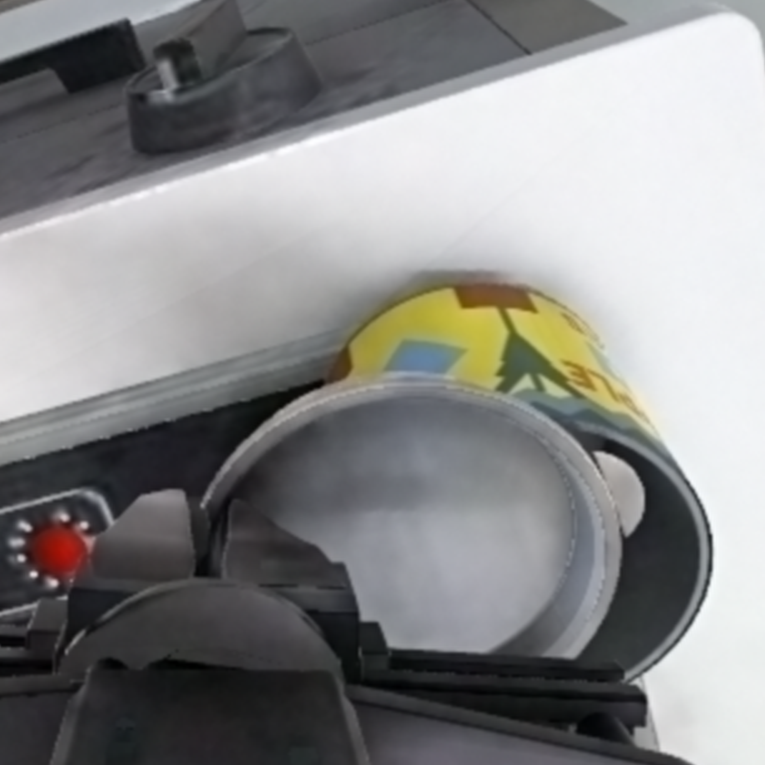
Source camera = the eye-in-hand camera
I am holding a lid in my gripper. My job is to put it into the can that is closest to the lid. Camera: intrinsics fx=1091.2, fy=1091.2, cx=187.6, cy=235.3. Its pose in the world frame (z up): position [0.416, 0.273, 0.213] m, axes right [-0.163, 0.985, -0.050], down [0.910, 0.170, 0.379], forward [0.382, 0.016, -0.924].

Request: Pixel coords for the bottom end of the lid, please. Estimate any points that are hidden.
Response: [395, 530]

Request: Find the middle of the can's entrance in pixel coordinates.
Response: [522, 574]

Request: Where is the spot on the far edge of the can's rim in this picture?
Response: [555, 701]

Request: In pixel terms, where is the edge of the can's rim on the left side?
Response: [354, 610]

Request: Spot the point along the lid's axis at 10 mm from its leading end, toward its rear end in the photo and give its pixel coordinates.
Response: [404, 571]

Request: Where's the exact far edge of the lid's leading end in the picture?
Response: [436, 666]

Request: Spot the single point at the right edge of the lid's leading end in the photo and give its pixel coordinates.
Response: [577, 487]

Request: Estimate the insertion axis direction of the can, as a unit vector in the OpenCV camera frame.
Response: [0.05, -0.38, 0.92]

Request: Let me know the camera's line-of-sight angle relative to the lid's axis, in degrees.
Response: 38

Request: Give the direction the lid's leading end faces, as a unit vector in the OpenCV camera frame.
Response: [0.04, -0.37, 0.93]

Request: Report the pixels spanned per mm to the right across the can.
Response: 6.0

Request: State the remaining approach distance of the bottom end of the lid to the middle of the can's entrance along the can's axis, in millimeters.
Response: 8.6 mm

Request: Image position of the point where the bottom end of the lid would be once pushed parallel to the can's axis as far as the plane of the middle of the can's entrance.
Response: [388, 497]

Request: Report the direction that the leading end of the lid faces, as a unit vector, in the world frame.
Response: [0.01, -0.01, -1.00]

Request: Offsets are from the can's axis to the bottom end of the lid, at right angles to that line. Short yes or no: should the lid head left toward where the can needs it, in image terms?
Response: No

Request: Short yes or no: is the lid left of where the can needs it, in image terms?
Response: Yes

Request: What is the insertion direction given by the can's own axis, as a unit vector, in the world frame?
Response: [0.00, 0.00, -1.00]

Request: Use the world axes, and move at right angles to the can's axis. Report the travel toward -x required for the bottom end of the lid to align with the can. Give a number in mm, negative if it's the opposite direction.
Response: -10.8

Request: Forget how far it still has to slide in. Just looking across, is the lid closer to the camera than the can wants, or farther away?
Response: closer

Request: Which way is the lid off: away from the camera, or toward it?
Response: toward

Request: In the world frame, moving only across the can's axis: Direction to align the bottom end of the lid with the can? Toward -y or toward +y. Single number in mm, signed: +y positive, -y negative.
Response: 26.0

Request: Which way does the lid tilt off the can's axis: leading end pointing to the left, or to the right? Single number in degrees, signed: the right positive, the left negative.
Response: -1

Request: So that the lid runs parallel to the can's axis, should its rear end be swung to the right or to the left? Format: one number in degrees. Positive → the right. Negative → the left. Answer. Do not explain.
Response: -1
